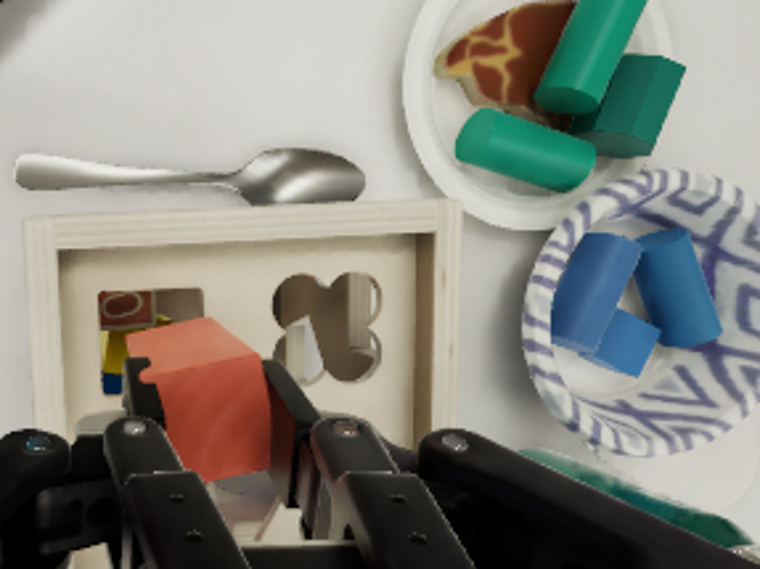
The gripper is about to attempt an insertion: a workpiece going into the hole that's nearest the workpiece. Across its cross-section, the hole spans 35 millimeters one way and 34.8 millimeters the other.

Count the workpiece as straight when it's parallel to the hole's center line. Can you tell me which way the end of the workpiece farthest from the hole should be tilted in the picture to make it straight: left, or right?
Right

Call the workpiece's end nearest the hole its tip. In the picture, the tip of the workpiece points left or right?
right

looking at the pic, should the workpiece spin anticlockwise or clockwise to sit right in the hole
clockwise

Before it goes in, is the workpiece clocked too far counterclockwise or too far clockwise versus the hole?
counterclockwise

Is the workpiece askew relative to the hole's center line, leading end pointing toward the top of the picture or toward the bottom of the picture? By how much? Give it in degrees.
3° up

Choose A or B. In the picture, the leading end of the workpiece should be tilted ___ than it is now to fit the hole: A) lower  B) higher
A

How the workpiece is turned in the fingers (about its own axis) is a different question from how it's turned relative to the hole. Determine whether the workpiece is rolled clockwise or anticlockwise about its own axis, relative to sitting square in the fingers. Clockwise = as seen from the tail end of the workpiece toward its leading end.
anticlockwise

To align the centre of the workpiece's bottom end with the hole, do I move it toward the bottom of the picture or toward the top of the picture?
up

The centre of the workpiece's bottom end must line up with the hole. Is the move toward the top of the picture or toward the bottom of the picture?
up
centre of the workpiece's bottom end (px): (177, 367)
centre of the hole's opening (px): (152, 342)
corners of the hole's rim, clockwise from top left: (97, 292), (203, 286), (205, 391), (102, 398)
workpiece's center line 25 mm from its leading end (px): (188, 386)

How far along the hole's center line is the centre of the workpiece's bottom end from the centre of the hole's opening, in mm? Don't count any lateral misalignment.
Hard to tell from nearly end-on: roughly 0 to 17 mm. A look from the side would settle it.
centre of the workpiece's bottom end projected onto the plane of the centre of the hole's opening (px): (175, 365)
